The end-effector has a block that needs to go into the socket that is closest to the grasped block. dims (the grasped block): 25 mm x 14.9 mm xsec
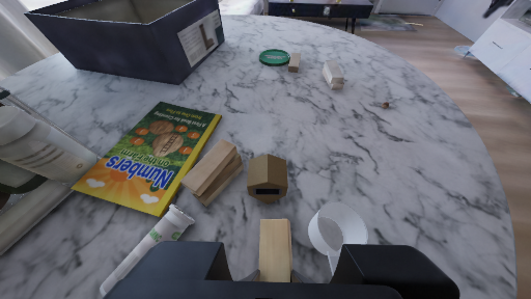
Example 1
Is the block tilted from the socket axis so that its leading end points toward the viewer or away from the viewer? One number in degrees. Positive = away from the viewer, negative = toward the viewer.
-4
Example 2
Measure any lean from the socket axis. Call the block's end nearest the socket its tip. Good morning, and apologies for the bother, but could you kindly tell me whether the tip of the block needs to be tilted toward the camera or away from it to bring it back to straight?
Away
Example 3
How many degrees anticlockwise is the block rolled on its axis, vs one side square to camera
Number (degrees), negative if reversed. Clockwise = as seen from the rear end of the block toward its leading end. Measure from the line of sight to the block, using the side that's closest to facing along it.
12
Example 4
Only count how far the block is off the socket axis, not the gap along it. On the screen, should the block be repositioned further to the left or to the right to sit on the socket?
It should be repositioned further to the left.
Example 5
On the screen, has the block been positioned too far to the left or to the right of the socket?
It has been positioned too far to the right.
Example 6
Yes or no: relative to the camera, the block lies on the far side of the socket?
No
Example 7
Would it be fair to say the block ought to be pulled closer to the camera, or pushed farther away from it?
pushed
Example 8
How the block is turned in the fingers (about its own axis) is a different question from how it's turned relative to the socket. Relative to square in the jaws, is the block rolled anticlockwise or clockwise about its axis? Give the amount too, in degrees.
13° anticlockwise
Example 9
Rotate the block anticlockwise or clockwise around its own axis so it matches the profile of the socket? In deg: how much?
15° clockwise
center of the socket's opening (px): [267, 191]
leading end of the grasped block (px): [275, 220]
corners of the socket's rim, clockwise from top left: [255, 188], [279, 189], [278, 194], [256, 194]
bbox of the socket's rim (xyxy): [255, 188, 279, 194]
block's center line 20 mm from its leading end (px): [275, 245]
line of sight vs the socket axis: 69°
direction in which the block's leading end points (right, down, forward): [0.02, -0.85, 0.52]
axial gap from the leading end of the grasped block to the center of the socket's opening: 32.3 mm
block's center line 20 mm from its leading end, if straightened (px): [276, 245]
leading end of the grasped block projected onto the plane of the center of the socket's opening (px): [274, 187]
